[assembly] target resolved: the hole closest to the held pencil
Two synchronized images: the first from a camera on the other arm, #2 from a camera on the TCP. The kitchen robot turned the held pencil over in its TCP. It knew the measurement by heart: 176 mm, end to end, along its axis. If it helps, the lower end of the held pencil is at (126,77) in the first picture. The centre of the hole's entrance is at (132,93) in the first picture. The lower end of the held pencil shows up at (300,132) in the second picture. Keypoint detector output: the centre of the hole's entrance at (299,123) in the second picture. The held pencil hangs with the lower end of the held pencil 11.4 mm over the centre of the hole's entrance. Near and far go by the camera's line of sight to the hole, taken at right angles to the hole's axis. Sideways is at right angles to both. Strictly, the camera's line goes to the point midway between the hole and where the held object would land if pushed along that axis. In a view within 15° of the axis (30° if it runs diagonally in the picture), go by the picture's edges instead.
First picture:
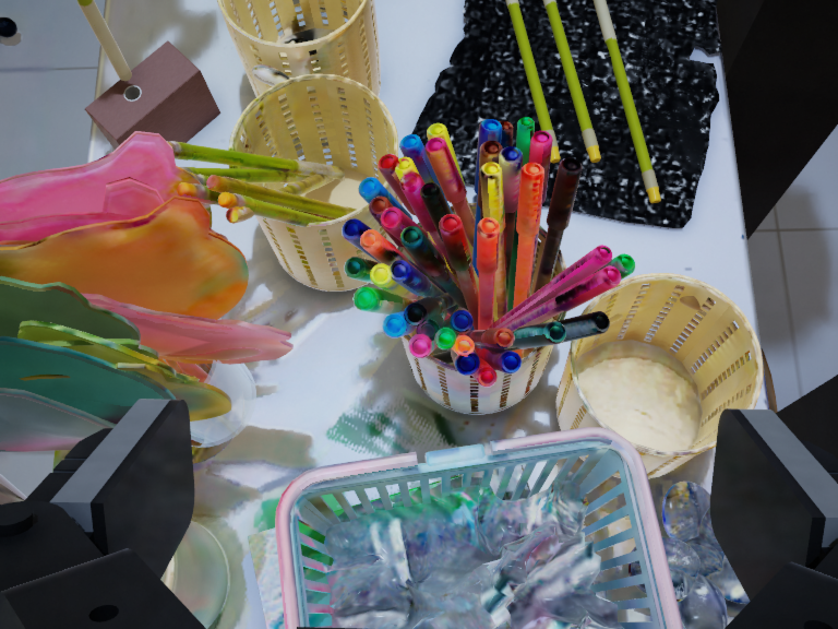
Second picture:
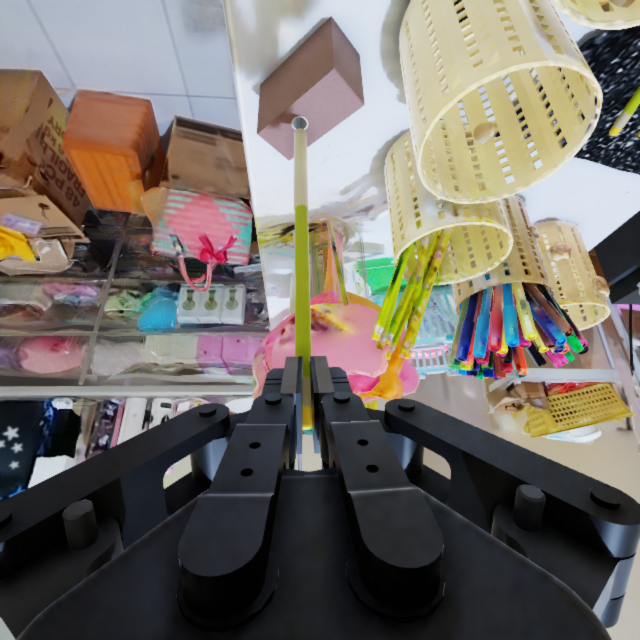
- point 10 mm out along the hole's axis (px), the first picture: (126,83)
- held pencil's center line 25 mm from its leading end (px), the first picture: (111,48)
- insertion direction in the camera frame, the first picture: [0.04, 0.31, 0.95]
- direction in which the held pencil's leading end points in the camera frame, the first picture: [0.03, 0.38, 0.93]
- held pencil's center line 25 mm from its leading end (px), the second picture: (300,160)
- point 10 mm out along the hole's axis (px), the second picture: (299,135)
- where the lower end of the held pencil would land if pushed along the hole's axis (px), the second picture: (300,119)
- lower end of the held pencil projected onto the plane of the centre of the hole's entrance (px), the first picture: (133,88)
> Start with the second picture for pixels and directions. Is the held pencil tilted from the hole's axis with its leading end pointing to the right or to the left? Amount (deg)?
1° left
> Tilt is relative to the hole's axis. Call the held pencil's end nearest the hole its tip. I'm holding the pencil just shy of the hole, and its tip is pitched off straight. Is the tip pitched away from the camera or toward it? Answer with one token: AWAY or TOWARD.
AWAY
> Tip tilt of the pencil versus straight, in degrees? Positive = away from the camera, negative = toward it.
+4°
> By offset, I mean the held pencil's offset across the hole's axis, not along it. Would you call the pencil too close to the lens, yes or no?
Yes
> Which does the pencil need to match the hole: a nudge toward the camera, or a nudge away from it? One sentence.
It needs a nudge away from the camera.
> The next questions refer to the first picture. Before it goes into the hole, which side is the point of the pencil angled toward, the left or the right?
It's angled toward the left.
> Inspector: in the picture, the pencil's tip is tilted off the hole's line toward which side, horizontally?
Left
